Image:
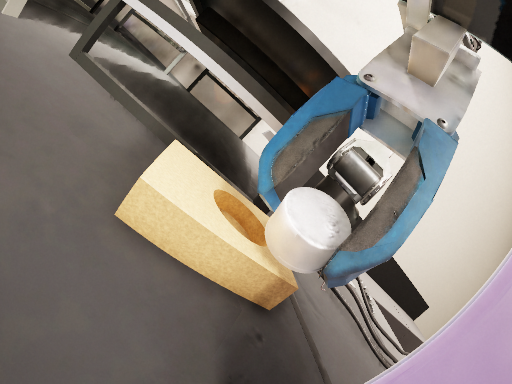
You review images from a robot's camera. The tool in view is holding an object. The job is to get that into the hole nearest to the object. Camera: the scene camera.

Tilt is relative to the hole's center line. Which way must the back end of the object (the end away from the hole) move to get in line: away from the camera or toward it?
Away from the camera
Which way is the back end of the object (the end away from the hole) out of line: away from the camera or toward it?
Toward it
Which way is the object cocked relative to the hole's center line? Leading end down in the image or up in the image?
Down
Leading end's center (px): (298, 240)
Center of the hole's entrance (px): (242, 216)
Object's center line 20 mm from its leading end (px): (317, 219)
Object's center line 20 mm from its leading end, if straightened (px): (325, 216)
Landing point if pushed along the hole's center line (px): (280, 256)
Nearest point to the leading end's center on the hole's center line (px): (260, 199)
